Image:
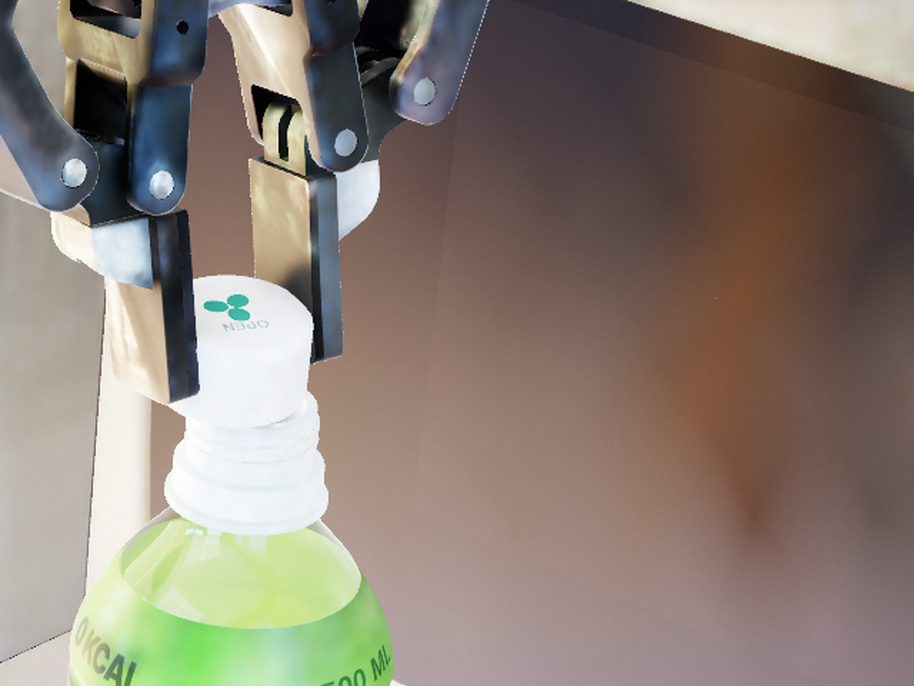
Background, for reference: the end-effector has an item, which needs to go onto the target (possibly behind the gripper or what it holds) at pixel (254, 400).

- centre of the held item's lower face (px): (228, 388)
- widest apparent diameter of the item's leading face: 154 px
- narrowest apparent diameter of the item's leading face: 83 px
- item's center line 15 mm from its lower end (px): (235, 322)
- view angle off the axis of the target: 64°
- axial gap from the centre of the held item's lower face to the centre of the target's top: 5.5 mm
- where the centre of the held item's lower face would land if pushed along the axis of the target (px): (226, 413)

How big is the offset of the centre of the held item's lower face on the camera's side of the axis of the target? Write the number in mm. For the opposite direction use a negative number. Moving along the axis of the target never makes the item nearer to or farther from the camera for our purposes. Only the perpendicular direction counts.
+7.0

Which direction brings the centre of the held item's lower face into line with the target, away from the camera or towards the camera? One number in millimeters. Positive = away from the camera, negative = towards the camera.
+7.0

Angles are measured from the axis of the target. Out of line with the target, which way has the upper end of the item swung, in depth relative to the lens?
Toward the lens

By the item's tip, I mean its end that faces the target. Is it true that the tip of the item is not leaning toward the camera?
Yes
